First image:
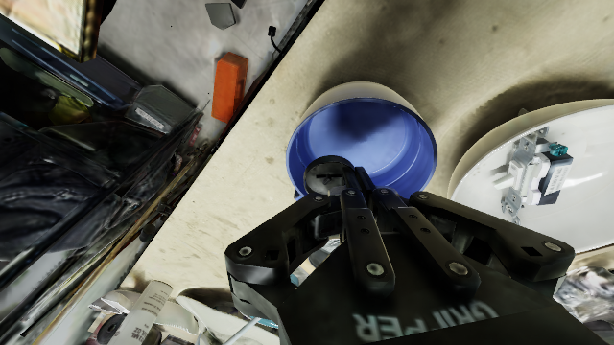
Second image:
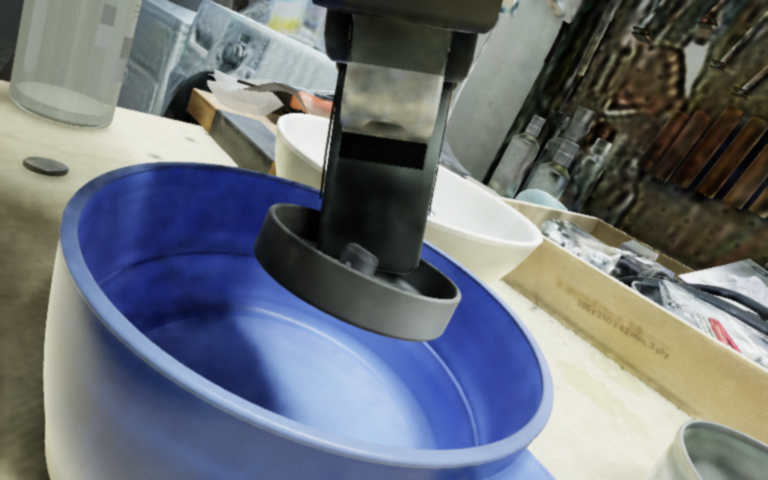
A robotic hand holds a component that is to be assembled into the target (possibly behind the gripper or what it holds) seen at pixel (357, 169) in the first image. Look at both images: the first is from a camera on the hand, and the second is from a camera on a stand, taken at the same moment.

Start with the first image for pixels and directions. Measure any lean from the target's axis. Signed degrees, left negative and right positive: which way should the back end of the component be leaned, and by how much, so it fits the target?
-8.3°
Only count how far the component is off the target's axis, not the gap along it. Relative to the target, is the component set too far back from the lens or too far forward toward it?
Too far back from the lens, 2.3 mm.
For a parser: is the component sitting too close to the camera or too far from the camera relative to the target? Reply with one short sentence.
It is too far from the camera.
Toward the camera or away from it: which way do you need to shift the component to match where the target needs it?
Toward
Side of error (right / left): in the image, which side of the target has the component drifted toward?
Left
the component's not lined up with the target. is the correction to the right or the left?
to the right
